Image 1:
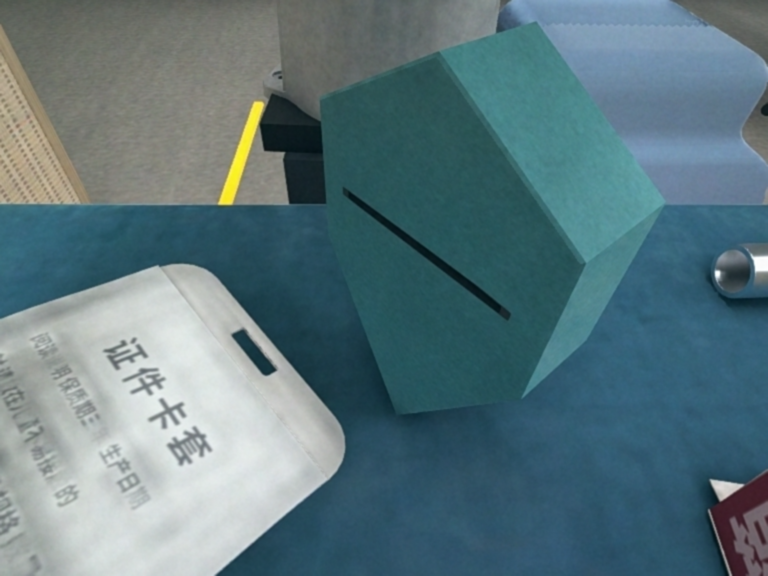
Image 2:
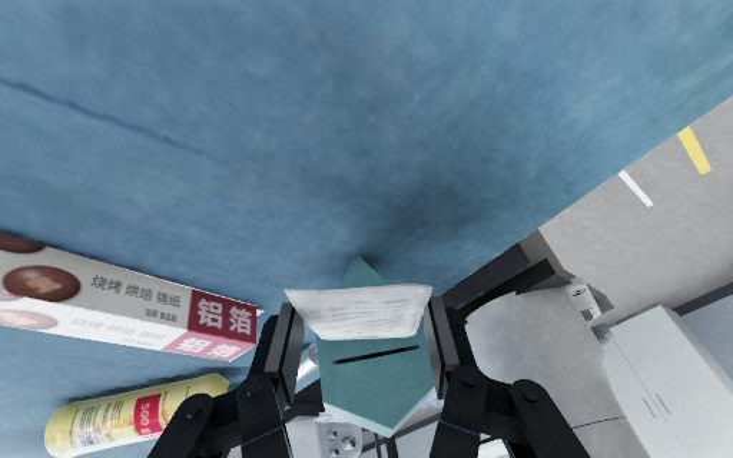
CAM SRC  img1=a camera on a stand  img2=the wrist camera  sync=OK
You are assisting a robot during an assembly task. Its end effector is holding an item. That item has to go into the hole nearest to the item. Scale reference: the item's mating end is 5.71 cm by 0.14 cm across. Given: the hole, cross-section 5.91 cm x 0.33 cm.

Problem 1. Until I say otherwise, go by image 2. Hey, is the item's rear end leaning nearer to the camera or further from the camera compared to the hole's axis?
nearer
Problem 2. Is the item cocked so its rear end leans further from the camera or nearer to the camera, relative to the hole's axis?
nearer
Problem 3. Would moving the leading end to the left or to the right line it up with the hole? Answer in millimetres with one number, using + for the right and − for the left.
6.5
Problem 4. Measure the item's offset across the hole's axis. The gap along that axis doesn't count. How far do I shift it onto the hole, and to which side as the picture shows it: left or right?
6.5 mm to the right
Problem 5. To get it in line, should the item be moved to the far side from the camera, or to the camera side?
To the far side from the camera, 7.7 mm.
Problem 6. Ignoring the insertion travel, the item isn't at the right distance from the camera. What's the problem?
It's too close to the camera.
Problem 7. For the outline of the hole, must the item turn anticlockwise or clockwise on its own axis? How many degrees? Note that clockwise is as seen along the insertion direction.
anticlockwise, 9°
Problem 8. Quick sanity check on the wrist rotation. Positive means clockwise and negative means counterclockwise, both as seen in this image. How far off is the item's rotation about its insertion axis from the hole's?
9°
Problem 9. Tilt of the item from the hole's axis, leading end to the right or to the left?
right
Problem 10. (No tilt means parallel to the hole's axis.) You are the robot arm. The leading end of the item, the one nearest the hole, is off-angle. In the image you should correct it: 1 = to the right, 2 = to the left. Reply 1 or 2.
2
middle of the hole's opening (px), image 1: (415, 244)
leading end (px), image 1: (271, 341)
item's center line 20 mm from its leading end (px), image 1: (176, 391)
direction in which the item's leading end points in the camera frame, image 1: [0.68, -0.36, 0.64]
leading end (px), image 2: (368, 338)
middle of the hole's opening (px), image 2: (376, 355)
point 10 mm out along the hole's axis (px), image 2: (377, 349)
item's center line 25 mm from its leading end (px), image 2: (366, 329)
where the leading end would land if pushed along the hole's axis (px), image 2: (367, 365)
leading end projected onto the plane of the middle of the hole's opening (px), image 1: (439, 244)
